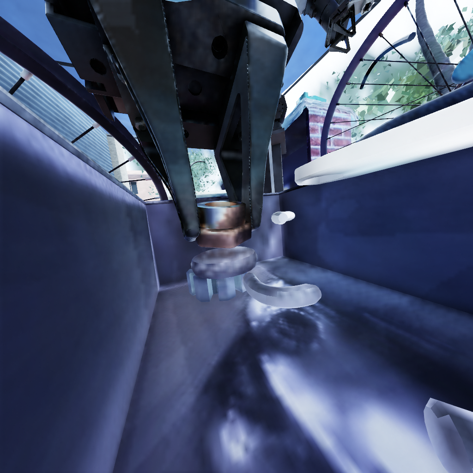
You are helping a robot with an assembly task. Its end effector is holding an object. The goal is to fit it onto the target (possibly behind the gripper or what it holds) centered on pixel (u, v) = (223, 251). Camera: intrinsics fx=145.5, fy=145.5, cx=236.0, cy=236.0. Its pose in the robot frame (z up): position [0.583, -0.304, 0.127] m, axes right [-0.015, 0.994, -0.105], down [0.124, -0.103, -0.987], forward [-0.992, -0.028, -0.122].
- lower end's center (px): (222, 237)
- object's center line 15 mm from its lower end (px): (220, 206)
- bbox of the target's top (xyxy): [192, 245, 254, 261]
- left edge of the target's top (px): (192, 256)
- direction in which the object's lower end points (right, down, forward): [0.00, 0.93, 0.36]
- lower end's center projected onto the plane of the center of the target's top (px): (223, 252)
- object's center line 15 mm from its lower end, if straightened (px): (218, 206)
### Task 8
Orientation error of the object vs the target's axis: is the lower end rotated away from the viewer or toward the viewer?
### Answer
away
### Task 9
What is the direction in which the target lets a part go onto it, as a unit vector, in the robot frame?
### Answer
[0.00, 0.00, -1.00]
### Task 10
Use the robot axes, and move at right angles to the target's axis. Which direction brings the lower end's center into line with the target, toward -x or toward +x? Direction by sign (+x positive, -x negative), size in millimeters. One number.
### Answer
0
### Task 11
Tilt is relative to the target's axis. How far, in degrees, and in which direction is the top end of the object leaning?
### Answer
4° to the right
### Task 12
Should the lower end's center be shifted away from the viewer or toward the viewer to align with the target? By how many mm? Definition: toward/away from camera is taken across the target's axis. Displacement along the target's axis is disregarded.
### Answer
Hard to tell from this view: probably between 7 mm toward and 3 mm away. A closer look or another angle would help.
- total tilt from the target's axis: 15 deg
